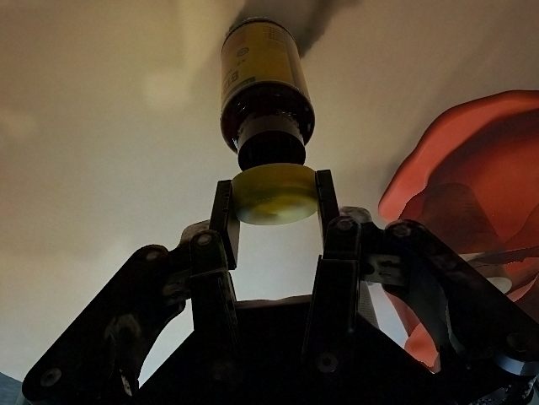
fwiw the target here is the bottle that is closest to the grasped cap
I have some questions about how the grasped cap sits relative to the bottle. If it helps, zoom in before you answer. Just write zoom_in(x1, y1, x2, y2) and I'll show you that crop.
zoom_in(220, 100, 380, 260)
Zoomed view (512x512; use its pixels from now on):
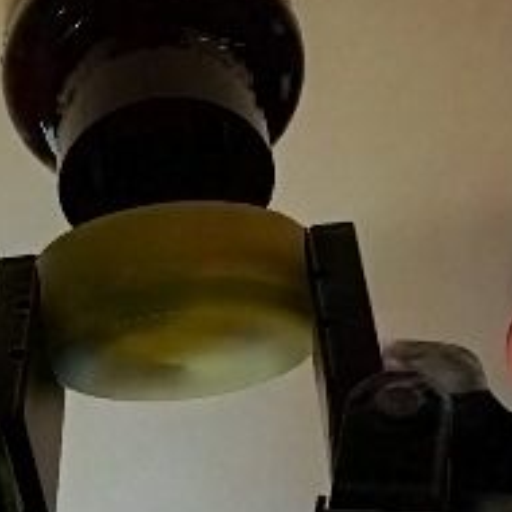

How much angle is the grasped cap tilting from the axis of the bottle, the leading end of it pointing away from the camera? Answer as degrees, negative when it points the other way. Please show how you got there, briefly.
If it were straight, the grasped cap would be seen about 44° from end-on
It's seen about 66° from end-on
Its rear end leans 66 - 44 = 22° further from the camera, so its leading end points nearer to the camera
Answer: -22

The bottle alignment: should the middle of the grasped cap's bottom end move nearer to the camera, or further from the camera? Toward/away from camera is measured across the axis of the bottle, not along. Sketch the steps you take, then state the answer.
Leading end at [173, 264], bottle at [167, 186]
Gap along the axis ≈ 14.9 mm
Pushed straight on, it lands at [165, 196]
Its miss has a component of 9.3 px further from the camera
Scale that way ≈ 5.08 px/mm
Offset = 9.3 / 5.08 = 1.8 mm
Answer: Nearer

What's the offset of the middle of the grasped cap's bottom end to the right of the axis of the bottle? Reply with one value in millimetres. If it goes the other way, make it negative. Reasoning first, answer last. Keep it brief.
Leading end at [173, 264], bottle at [167, 186]
Gap along the axis ≈ 14.9 mm
Pushed straight on, it lands at [165, 196]
Its miss has a component of 2.4 px to the left
Scale that way ≈ 6.64 px/mm
Offset = 2.4 / 6.64 = 0.4 mm
Answer: -0.4

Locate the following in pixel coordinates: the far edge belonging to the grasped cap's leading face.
[178, 315]

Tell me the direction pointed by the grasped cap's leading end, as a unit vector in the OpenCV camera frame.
[-0.10, -0.93, 0.36]

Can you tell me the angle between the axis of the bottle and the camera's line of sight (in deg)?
41 deg

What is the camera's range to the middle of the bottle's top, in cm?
19.8 cm

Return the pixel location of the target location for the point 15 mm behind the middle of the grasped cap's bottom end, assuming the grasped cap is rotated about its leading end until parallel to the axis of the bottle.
[181, 341]

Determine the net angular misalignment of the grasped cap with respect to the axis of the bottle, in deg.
23 deg
